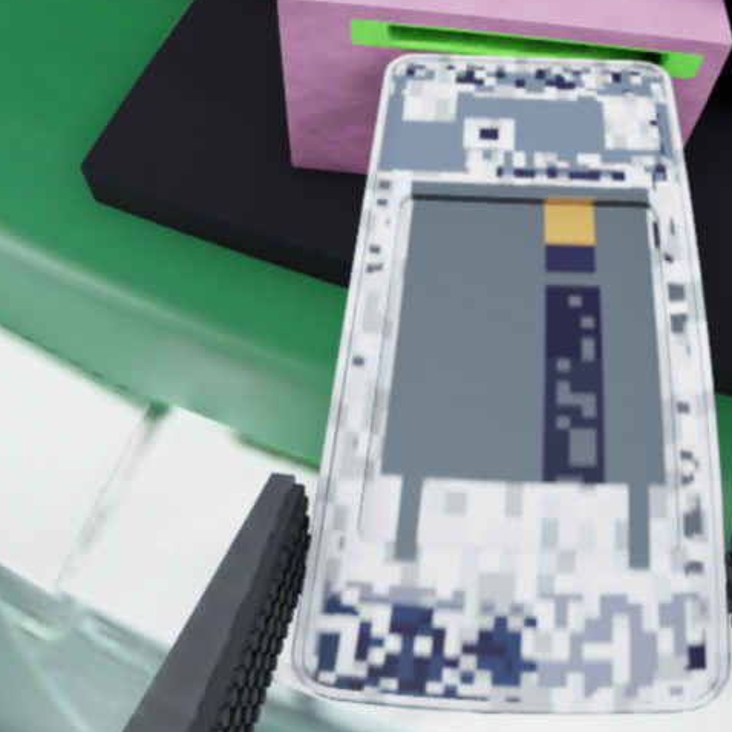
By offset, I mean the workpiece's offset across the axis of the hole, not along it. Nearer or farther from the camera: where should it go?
nearer
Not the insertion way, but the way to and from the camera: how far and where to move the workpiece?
4 mm closer to the camera
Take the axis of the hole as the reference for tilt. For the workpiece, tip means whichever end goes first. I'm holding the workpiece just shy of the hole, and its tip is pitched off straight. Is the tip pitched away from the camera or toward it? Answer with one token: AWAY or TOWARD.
AWAY
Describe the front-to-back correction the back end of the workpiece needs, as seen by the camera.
Leaning away from the camera
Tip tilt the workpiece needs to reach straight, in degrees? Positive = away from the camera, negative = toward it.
-4°
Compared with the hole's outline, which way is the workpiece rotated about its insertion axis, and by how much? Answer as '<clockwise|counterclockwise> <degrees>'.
counterclockwise 6
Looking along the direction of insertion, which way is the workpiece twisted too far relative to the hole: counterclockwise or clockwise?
counterclockwise
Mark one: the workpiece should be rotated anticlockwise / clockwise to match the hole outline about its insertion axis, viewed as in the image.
clockwise
